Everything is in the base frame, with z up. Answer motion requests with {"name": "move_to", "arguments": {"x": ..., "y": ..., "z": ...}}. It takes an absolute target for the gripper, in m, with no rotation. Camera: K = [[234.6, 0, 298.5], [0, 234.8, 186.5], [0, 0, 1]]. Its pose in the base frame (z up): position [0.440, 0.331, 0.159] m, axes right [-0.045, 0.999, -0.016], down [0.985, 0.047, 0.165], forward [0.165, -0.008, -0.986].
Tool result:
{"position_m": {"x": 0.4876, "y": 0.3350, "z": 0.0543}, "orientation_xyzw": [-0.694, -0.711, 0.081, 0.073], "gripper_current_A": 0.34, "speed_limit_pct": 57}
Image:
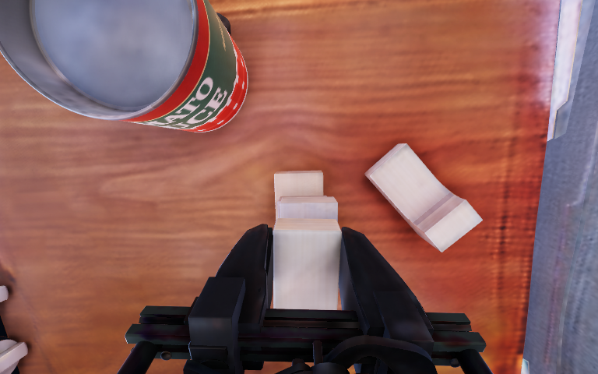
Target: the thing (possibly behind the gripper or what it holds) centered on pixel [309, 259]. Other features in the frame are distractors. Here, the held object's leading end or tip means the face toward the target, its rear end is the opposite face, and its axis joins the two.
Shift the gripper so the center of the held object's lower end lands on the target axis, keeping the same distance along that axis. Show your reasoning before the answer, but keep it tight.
Now at {"x": 0.4876, "y": 0.3350, "z": 0.0543}
Move by {"x": -0.0068, "y": 0.0018, "z": 0.0000}
x: 0.4876 - 0.0068 = 0.4808
y: 0.3350 + 0.0018 = 0.3368
z: 0.0543 + 0.0000 = 0.0543
Answer: {"name": "move_to", "arguments": {"x": 0.4808, "y": 0.3368, "z": 0.0543}}

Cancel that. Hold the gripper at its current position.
{"name": "move_to", "arguments": {"x": 0.4876, "y": 0.3350, "z": 0.0543}}
